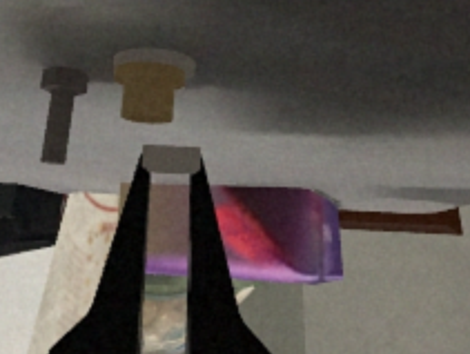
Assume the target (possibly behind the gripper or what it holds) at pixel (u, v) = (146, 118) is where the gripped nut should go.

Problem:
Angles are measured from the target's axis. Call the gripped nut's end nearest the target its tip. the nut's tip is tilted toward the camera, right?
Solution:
yes

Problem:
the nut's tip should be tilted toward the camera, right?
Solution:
no

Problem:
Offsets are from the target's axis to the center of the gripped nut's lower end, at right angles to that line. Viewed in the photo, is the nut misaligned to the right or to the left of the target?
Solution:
Right

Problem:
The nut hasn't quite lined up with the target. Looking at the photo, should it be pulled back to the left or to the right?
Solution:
It should be pulled back to the left.

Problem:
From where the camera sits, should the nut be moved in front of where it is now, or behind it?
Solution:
in front

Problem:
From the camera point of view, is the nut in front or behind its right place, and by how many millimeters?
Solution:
Behind, 8 mm
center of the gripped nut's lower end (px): [171, 146]
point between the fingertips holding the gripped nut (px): [171, 144]
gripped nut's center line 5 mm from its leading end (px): [170, 172]
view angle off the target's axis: 79°
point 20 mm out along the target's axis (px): [137, 234]
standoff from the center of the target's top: 3 mm
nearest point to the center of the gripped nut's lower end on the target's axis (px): [145, 137]
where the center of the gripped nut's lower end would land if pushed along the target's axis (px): [172, 128]
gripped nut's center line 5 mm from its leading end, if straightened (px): [170, 172]
